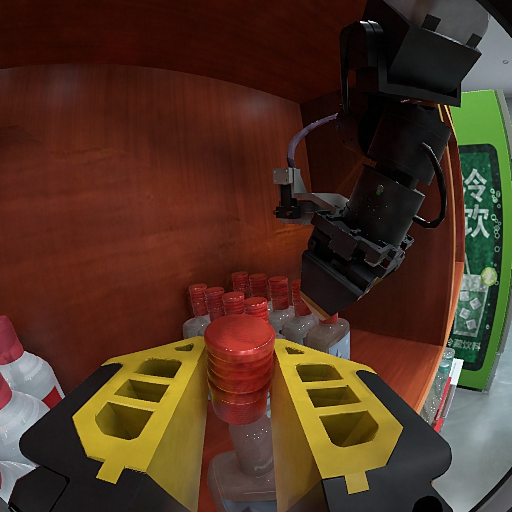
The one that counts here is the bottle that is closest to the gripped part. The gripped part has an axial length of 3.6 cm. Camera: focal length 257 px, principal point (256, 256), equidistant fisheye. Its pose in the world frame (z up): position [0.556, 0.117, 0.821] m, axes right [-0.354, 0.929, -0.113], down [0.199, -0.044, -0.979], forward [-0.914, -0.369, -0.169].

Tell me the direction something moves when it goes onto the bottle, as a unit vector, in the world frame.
[0.00, 0.00, -1.00]

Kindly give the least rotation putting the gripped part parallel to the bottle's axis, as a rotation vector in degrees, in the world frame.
[11, -4, 0]

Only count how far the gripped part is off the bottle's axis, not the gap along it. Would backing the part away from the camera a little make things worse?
No

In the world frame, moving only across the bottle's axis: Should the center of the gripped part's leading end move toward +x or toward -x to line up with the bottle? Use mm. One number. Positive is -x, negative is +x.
5

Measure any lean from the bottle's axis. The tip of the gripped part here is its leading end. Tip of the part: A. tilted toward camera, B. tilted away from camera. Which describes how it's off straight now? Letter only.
B

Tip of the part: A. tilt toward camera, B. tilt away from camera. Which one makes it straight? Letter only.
A

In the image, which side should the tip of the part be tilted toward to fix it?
Right

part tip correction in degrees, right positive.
7
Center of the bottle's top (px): (249, 424)
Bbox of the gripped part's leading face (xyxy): [213, 386, 266, 426]
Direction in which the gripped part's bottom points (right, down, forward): [-0.03, 0.95, 0.30]
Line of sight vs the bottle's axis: 43 degrees
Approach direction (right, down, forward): [0.11, 0.98, 0.17]
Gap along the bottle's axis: 17 mm
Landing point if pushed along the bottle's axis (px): (245, 432)
